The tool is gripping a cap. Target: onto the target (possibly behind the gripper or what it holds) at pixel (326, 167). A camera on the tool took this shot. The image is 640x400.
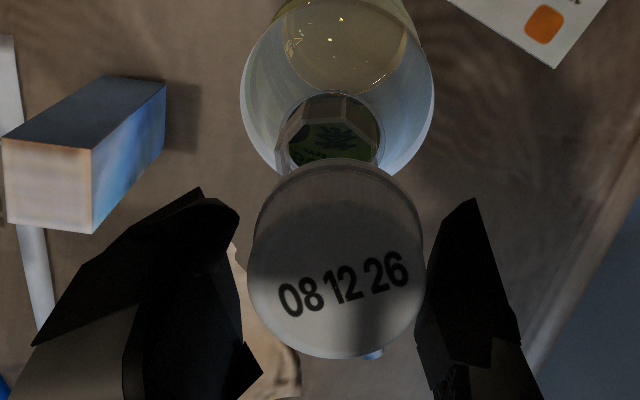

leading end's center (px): [338, 233]
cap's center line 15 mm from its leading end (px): [336, 269]
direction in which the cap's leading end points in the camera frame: [0.05, -0.37, 0.93]
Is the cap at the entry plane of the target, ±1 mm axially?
no
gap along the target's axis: 32.8 mm
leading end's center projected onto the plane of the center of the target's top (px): [342, 170]
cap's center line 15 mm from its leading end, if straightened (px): [336, 274]
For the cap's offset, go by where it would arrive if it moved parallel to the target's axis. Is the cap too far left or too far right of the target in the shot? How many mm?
Right, 3.9 mm
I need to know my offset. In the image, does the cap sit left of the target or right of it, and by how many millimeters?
Right of it, 3.9 mm
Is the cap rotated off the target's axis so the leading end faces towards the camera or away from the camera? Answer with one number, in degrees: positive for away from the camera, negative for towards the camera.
3.5
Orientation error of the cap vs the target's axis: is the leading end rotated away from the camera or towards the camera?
away
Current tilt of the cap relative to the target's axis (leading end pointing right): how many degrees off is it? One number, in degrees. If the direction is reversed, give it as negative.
0.0
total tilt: 3.5 degrees
